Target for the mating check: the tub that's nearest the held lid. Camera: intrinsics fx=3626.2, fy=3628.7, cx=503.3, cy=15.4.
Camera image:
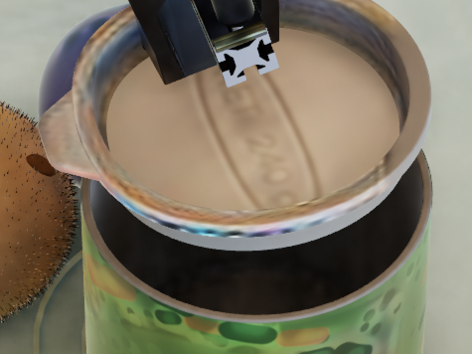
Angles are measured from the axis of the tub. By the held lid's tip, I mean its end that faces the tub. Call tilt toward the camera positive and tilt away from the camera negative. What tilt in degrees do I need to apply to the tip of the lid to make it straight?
-3°

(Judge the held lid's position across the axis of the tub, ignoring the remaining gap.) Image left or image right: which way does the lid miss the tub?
Image left

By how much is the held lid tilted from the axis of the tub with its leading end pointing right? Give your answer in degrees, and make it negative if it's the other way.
4

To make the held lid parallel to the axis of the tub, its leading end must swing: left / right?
left

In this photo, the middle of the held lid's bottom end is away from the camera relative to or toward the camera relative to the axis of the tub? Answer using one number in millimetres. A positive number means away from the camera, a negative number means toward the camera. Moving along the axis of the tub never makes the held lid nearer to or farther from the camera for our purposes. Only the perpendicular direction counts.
0.2
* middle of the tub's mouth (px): (257, 188)
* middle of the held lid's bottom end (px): (251, 135)
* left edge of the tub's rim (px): (89, 185)
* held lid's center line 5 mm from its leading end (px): (249, 114)
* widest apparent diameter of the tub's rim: 333 px
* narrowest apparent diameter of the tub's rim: 246 px
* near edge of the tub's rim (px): (255, 317)
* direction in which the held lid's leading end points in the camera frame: [0.01, 0.74, 0.67]
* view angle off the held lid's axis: 46°
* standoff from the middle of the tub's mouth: 13.6 mm
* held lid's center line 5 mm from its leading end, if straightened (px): (251, 115)
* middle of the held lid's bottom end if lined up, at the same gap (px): (258, 136)
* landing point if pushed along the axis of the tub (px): (250, 187)
